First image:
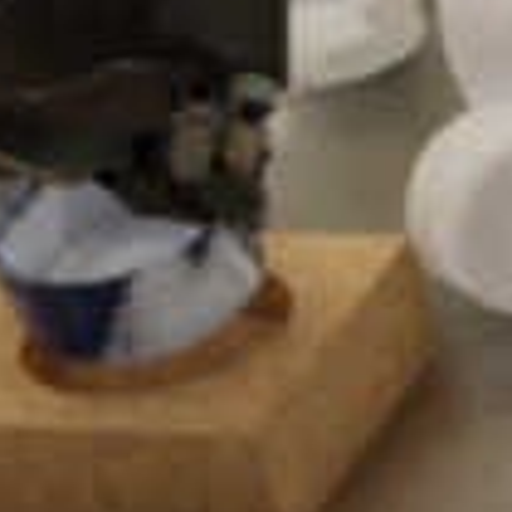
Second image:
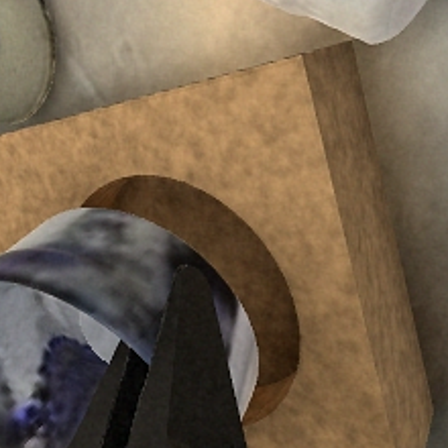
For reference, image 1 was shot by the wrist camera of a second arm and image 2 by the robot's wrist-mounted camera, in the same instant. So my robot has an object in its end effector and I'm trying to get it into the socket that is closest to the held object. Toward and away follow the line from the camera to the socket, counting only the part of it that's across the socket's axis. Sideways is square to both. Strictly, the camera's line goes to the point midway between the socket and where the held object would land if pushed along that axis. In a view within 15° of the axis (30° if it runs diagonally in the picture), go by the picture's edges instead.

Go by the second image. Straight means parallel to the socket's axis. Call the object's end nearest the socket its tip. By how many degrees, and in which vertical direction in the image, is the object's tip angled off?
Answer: 10° up
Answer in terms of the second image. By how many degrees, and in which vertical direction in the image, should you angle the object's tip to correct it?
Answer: 10° down
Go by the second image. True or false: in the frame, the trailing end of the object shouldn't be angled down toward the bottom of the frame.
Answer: True
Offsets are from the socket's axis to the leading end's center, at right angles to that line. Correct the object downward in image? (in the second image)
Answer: Yes
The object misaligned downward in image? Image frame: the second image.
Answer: No
